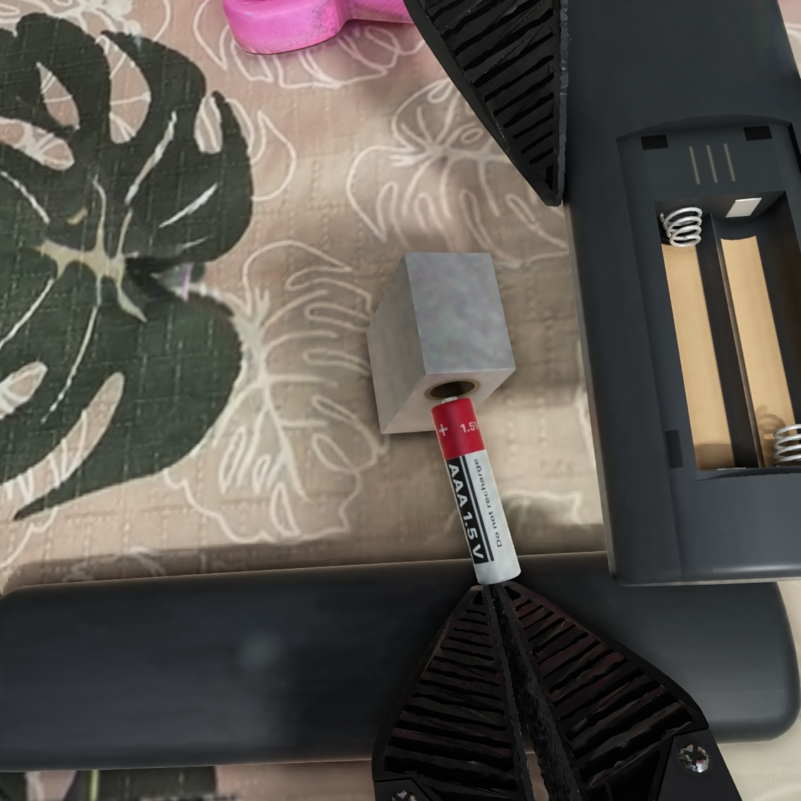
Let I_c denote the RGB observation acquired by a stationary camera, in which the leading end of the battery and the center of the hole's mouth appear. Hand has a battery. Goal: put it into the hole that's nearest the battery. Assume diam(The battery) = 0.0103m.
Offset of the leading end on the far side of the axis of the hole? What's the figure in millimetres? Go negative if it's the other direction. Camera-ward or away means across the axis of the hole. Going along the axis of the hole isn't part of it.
-4

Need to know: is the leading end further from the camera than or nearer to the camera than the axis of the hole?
Nearer

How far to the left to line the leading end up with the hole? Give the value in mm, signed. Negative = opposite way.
-1

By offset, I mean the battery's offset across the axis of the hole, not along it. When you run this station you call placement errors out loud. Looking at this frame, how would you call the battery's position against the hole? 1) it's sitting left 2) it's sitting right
1

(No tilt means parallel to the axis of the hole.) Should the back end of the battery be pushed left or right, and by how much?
Left, 5°

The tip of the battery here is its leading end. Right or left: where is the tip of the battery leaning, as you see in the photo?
left

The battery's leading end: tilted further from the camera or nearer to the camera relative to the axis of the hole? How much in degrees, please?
13° nearer

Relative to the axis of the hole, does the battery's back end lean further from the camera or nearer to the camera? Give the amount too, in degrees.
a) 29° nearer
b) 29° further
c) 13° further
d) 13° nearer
c
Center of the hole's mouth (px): (452, 389)
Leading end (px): (449, 398)
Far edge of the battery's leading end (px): (449, 400)
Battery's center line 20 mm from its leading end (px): (471, 478)
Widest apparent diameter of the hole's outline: 46 px
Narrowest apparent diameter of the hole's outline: 15 px
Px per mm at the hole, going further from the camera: 1.3
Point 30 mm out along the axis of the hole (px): (474, 508)
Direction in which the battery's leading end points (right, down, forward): [-0.26, -0.96, 0.11]
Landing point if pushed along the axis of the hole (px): (446, 385)
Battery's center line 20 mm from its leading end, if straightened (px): (463, 478)
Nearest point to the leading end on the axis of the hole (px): (454, 402)
